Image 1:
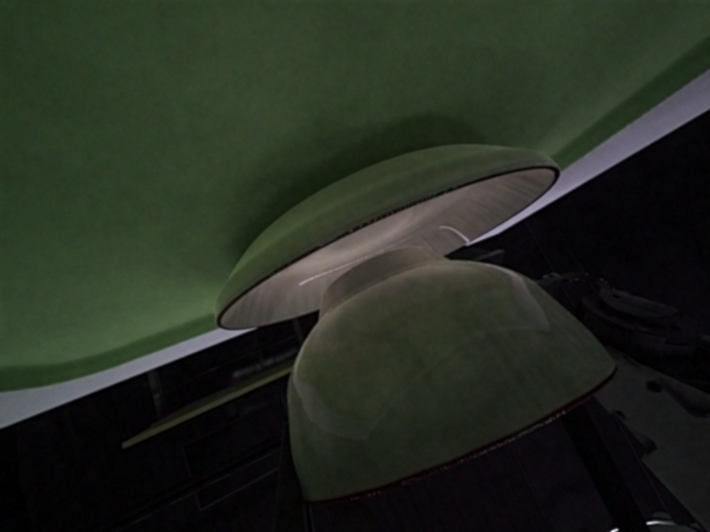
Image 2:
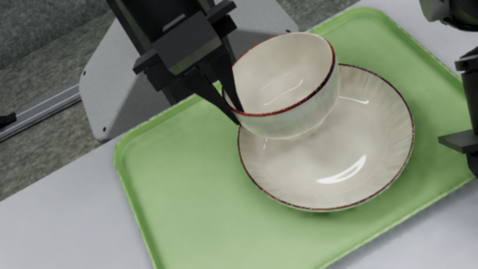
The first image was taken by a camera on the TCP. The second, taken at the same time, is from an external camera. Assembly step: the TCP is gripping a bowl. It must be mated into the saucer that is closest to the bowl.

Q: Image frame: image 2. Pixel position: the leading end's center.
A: (298, 118)
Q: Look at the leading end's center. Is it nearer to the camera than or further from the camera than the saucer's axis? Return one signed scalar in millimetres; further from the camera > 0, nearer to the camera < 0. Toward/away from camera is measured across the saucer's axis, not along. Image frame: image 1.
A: -25
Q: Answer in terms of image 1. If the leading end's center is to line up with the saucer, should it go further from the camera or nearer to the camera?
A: Further
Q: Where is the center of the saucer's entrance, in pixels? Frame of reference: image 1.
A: (386, 266)
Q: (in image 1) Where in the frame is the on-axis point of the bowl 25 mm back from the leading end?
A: (400, 328)
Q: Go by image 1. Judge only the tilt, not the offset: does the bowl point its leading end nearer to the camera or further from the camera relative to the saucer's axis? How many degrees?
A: Further, 14°
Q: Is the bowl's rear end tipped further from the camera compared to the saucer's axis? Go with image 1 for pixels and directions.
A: No
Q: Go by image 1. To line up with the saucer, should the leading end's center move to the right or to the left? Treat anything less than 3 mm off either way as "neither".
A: Right
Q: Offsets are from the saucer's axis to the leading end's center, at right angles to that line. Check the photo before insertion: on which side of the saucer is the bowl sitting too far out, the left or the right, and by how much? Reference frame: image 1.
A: The left, 6 mm
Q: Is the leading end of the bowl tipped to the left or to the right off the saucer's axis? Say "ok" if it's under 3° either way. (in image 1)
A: ok
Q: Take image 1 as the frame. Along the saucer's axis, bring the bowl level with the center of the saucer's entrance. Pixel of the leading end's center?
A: (371, 265)
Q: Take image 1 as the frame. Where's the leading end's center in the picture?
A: (378, 280)
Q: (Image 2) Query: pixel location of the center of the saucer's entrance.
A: (321, 129)
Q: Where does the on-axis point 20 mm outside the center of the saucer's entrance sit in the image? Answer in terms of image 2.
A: (319, 118)
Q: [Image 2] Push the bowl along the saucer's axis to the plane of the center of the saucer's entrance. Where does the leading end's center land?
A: (299, 123)
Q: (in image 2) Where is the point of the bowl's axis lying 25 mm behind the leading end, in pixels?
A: (290, 102)
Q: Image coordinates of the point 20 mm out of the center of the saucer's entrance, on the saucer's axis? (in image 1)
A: (400, 299)
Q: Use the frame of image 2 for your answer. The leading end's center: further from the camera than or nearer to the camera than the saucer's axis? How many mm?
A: Further, 14 mm
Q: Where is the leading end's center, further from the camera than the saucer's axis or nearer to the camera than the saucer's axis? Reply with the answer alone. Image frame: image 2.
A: Further
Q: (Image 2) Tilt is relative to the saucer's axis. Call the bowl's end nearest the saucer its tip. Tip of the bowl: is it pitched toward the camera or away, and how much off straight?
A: Toward, 11°
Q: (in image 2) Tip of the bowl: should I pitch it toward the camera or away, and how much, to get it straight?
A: Away, 11°
